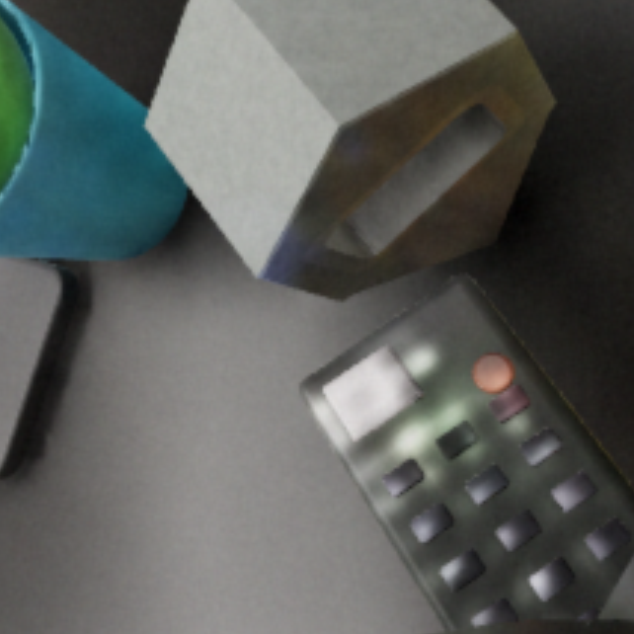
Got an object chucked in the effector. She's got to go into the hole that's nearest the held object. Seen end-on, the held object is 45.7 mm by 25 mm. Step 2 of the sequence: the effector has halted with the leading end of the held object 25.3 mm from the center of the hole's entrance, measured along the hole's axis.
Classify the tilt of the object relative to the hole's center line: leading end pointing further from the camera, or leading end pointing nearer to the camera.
Further
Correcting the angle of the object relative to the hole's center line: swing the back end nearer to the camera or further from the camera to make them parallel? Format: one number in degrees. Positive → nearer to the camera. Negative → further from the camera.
-6
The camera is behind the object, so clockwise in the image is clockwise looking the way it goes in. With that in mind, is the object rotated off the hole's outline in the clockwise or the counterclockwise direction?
It's rotated off in the clockwise direction.
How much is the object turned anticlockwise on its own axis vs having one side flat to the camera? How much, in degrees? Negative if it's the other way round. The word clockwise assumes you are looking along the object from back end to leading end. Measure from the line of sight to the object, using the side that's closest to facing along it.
1
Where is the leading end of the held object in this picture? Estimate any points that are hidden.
(390, 338)
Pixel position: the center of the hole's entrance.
(418, 185)
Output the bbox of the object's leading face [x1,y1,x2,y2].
[299, 270, 475, 400]
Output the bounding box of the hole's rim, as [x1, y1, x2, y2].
[324, 104, 506, 258]
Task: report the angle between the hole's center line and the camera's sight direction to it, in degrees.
66
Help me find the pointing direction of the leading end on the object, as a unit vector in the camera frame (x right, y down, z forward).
[-0.54, -0.74, 0.40]
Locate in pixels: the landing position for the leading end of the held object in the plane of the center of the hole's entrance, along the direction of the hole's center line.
(326, 256)
